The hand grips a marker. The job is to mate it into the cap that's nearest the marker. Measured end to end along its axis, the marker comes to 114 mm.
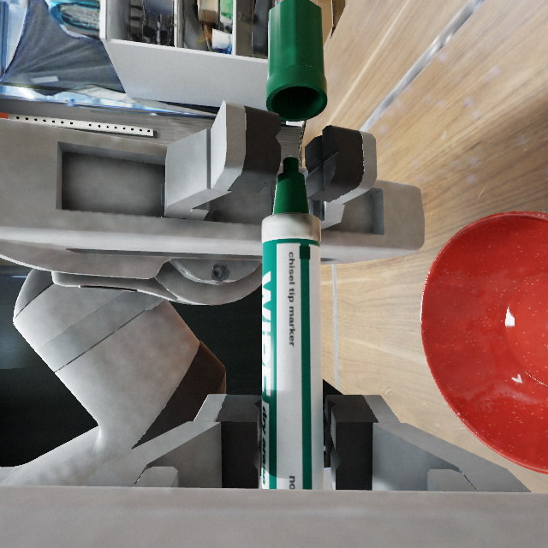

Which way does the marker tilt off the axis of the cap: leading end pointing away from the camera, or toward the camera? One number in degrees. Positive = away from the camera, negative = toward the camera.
+1
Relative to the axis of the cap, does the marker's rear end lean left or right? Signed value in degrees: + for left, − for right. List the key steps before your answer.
Leading end at (290, 154)
50 mm back along its center line: (291, 325)
If it were straight, that would be at (294, 325)
The difference has a component of 2.4 px left
At about 3.59 px/mm, that's 2.4 / 3.59 = 0.7 mm
Its rear end leans asin(0.7 / 50) = 1° that way, so its leading end points right
Final answer: +1
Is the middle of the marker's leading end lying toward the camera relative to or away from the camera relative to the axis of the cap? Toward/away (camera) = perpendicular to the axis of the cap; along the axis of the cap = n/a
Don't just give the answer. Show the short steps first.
Leading end at (290, 154), cap at (296, 104)
Gap along the axis ≈ 13.4 mm
Pushed straight in, it lands at (289, 111)
Its miss has a component of 6.8 px away from the camera
Scale that way ≈ 2.12 px/mm
Offset = 6.8 / 2.12 = 3.2 mm
Final answer: away
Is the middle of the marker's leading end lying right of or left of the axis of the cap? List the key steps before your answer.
Leading end at (290, 154), cap at (296, 104)
Gap along the axis ≈ 13.4 mm
Pushed straight in, it lands at (289, 111)
Its miss has a component of 7.0 px left
Scale that way ≈ 3.41 px/mm
Offset = 7.0 / 3.41 = 2.1 mm
Final answer: left
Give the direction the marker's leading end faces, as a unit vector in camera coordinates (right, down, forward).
[0.00, -0.99, 0.10]
